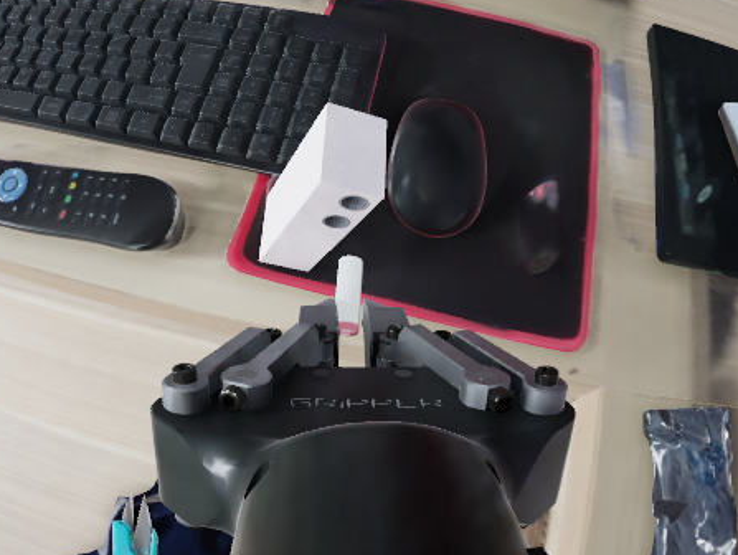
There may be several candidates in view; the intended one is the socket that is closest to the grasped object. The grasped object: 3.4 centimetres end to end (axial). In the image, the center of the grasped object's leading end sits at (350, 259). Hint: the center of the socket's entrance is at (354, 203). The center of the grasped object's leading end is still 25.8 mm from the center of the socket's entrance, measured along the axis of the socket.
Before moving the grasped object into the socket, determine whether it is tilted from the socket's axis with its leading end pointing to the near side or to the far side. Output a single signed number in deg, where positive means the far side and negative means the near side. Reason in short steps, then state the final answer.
If it were straight, the grasped object would be seen about 67° from end-on
It's seen about 61° from end-on
Its tail end leans 67 - 61 = 6° to the near side, so its leading end points to the far side
Answer: 6
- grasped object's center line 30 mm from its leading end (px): (345, 326)
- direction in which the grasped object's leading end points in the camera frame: [0.09, -0.83, 0.55]
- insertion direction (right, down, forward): [0.08, -0.89, 0.45]
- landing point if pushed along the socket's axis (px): (354, 203)
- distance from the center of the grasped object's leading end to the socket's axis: 0.3 mm
